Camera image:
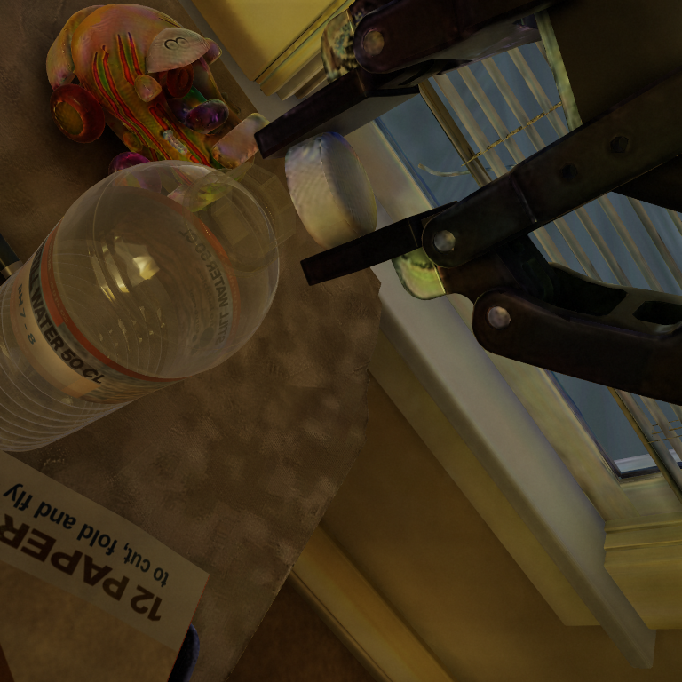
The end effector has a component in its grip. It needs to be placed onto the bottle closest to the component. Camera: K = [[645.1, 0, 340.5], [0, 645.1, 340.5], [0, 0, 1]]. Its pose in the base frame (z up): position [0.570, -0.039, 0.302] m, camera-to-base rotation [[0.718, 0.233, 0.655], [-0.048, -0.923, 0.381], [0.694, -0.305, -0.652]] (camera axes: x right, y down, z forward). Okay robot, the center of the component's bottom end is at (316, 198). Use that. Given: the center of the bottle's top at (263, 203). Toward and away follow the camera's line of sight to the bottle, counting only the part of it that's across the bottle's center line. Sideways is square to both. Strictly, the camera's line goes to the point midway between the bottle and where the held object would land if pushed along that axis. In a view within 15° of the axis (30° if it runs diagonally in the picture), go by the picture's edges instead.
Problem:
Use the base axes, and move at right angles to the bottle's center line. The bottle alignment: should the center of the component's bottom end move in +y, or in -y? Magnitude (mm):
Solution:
+y, 1.5 mm
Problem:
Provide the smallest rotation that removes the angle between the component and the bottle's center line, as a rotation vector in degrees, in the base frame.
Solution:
[3, -16, 0]
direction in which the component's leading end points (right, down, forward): [-0.86, 0.27, 0.42]
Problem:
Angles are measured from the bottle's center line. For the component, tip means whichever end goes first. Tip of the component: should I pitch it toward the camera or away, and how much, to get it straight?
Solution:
Away, 13.5°
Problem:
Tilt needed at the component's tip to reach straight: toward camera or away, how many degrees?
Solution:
Away, 13.5°
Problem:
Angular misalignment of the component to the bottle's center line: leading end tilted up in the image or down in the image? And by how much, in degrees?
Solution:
up, 9.8°
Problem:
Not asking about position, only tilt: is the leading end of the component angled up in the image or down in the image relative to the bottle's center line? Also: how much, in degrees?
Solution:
up, 9.8°
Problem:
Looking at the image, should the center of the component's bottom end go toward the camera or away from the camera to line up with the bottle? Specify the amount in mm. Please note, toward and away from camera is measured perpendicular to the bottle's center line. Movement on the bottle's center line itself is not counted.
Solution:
toward, 4.2 mm
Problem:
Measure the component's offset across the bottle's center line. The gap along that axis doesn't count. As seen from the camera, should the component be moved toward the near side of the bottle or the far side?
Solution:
near
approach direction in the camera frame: [-0.69, 0.30, 0.65]
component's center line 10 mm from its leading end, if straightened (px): (343, 180)
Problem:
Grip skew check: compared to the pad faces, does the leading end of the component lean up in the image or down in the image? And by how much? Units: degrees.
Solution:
down, 0.3°
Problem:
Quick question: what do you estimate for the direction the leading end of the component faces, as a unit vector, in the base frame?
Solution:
[-0.28, -0.05, -0.96]
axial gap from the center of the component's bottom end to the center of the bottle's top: 12.0 mm
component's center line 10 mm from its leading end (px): (350, 184)
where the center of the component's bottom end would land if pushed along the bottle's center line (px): (286, 219)
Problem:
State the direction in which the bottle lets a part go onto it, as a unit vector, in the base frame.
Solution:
[0.00, 0.00, -1.00]
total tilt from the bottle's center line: 16.6°
